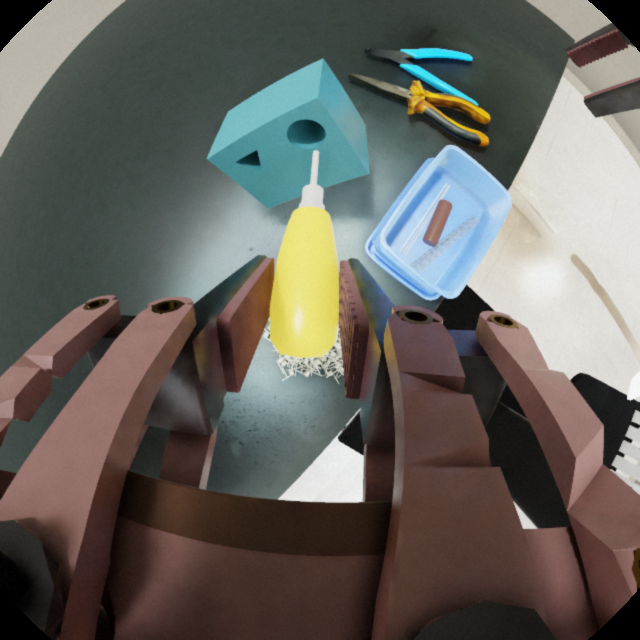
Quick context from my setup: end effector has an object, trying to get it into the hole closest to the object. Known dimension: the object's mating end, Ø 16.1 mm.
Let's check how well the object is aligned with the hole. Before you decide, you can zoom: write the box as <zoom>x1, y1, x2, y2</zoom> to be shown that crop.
<zoom>250, 80, 460, 290</zoom>
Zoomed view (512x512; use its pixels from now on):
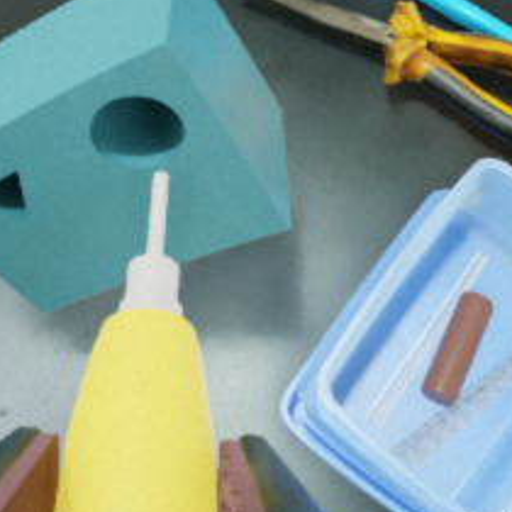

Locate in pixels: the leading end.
[161, 176]

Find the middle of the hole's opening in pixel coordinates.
[137, 133]

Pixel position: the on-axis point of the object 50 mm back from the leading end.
[144, 394]

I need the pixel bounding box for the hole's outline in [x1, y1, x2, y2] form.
[89, 96, 184, 167]

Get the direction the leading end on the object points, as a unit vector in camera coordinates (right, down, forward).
[0.05, -0.98, 0.19]

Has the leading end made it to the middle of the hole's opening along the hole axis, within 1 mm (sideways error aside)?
No

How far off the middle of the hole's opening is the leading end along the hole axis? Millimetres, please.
18 mm

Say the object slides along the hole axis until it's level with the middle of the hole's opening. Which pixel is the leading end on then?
[166, 126]

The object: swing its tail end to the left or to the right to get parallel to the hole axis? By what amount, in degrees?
Left, 1°

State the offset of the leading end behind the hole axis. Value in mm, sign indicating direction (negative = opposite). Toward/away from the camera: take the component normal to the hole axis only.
-3

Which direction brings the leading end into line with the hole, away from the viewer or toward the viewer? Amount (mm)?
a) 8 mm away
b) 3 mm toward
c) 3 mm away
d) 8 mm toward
c

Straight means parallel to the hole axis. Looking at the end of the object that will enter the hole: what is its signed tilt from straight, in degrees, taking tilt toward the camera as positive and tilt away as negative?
5°

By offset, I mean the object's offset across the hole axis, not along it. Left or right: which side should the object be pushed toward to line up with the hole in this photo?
left
